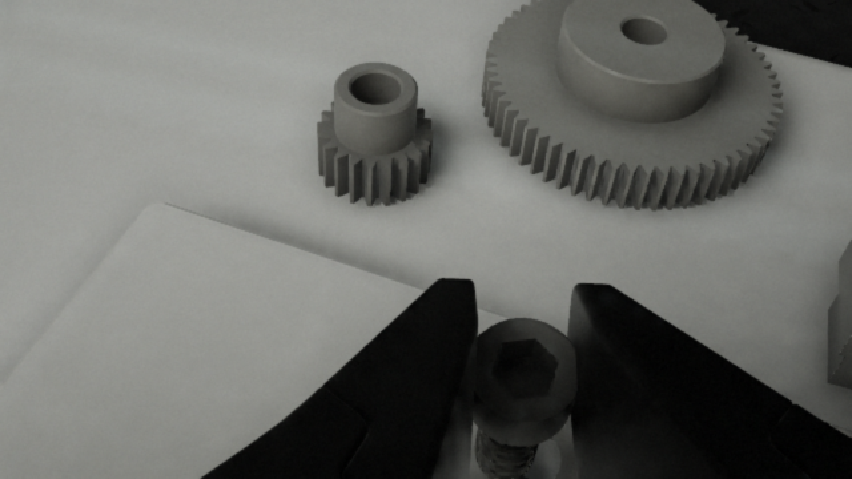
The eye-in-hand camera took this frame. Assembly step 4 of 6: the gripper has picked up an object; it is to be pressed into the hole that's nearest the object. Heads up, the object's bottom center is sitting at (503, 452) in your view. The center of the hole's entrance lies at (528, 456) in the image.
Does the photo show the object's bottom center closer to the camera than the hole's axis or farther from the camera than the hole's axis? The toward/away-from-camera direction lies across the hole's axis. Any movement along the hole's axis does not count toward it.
closer
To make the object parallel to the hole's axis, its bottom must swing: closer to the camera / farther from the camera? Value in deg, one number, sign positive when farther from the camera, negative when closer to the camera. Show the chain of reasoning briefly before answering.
If it were straight, the object would be seen about 30° from end-on
It's seen about 19° from end-on
Its upper end leans 30 - 19 = 11° closer to the camera, so its bottom points farther from the camera
So: -11
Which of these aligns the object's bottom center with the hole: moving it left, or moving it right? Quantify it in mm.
3.4 mm right
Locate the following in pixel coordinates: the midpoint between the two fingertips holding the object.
(508, 324)
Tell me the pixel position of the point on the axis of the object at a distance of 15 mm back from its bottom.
(514, 412)
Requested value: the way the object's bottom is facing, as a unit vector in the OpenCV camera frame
[-0.01, 0.51, 0.86]
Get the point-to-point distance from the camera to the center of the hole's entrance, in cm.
13.9 cm
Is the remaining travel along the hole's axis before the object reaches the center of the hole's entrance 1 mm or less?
no
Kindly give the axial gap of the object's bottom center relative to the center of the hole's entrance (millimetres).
8.0
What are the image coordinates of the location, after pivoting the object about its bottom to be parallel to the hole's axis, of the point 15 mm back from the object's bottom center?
(518, 390)
